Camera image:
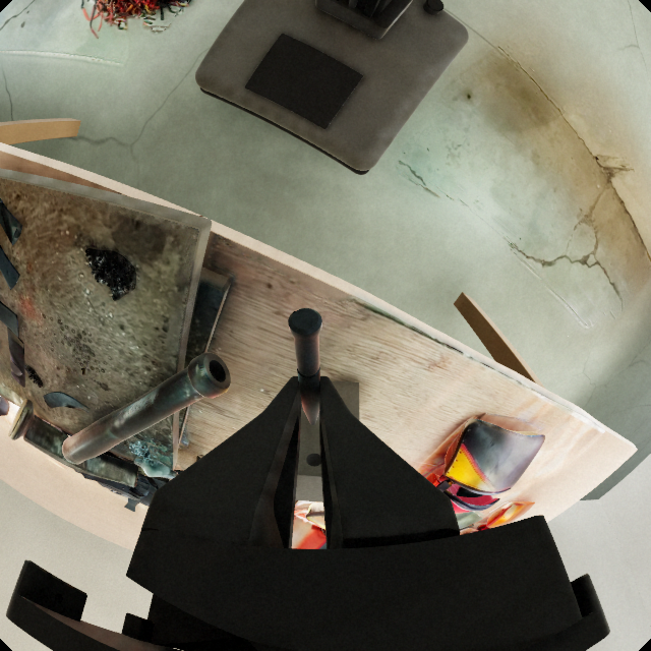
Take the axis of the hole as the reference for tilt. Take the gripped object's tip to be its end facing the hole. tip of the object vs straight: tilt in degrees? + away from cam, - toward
+21°
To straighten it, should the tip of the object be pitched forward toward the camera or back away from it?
The tip should be pitched forward toward the camera.
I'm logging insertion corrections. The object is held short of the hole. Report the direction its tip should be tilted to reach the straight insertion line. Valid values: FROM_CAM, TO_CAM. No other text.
TO_CAM
